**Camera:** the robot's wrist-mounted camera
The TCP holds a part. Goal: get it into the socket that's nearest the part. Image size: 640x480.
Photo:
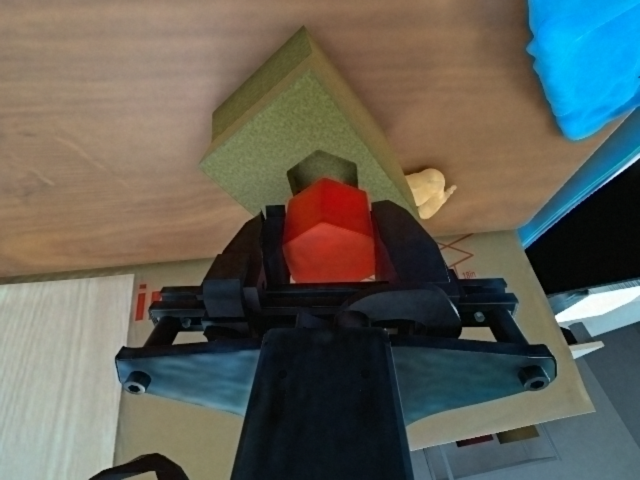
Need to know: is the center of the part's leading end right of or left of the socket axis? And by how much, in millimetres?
Right, 3 mm
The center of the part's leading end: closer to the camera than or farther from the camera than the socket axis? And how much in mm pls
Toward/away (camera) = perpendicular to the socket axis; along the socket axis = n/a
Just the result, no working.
Closer, 2 mm
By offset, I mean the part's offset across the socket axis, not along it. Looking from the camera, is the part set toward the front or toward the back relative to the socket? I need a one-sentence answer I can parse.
It is set toward the front.
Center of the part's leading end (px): [329, 213]
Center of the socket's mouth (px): [323, 184]
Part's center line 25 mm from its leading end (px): [329, 258]
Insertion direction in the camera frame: [0.03, -0.67, 0.75]
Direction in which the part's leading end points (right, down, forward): [0.02, -0.68, 0.74]
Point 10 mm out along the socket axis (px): [323, 197]
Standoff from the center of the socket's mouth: 24 mm
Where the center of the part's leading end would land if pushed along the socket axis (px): [330, 181]
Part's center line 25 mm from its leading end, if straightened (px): [329, 257]
